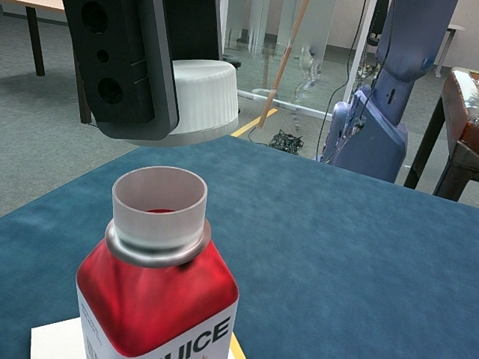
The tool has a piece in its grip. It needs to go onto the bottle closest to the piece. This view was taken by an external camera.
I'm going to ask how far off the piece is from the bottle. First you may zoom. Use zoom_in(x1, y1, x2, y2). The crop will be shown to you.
zoom_in(50, 30, 300, 280)
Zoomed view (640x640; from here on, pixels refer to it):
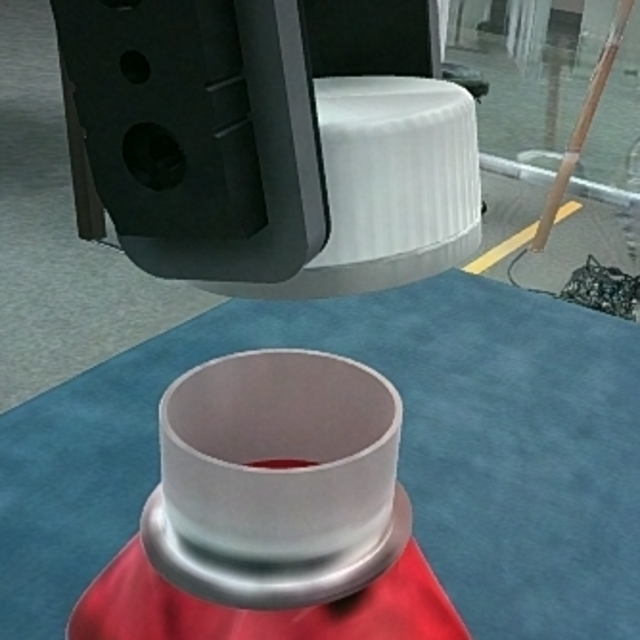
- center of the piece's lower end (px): (331, 247)
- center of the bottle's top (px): (284, 403)
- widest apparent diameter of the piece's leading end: 308 px
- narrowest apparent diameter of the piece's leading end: 91 px
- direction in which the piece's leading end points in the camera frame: [0.05, 0.89, 0.45]
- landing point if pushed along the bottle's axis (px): (325, 395)
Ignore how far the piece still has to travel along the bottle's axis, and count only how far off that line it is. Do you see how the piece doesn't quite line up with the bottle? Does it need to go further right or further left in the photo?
It needs to go further left.
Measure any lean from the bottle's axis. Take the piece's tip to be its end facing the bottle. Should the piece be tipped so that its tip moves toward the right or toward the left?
Its tip should move toward the left.
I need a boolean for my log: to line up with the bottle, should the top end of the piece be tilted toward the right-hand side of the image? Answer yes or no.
yes
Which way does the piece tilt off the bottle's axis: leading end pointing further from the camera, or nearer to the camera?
nearer
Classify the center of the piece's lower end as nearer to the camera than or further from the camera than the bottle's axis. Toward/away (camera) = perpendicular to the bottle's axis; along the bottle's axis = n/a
further
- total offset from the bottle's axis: 6.5 mm
